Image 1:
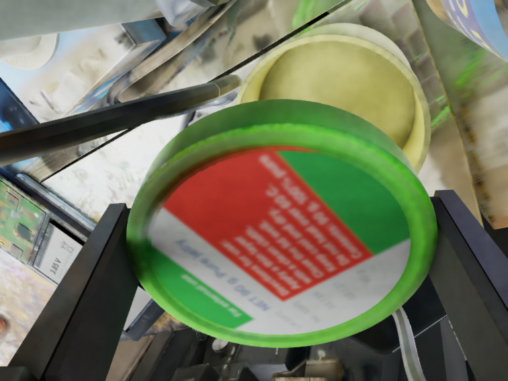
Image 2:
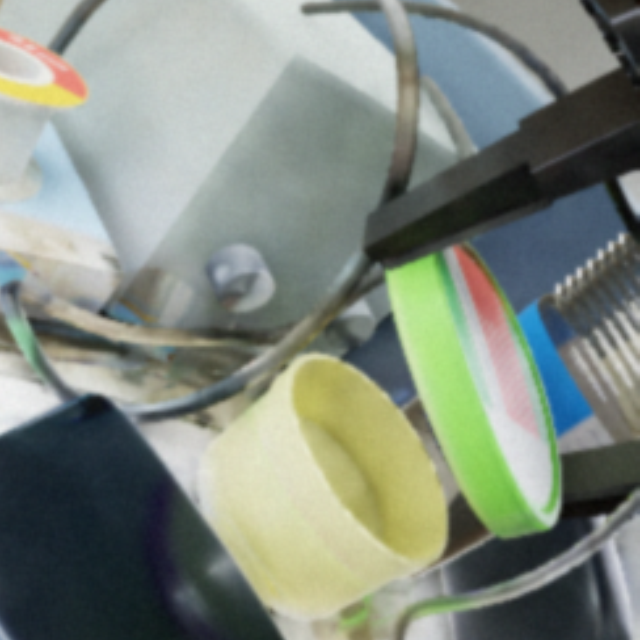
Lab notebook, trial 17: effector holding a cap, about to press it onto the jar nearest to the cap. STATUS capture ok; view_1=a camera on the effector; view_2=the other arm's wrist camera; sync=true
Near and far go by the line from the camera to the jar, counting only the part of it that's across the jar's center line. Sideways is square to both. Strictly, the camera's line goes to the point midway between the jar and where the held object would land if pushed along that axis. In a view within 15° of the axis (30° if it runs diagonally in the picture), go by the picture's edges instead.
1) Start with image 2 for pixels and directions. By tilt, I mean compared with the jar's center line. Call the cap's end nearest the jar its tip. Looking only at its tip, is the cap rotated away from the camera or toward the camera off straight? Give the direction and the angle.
Toward the camera, 2°
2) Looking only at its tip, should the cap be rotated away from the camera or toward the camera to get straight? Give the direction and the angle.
Away from the camera, 2°
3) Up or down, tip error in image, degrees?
Up 16°
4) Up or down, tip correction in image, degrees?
Down 16°
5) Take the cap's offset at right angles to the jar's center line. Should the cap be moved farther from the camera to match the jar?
Yes
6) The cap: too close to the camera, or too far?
Too close
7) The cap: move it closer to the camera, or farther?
Farther
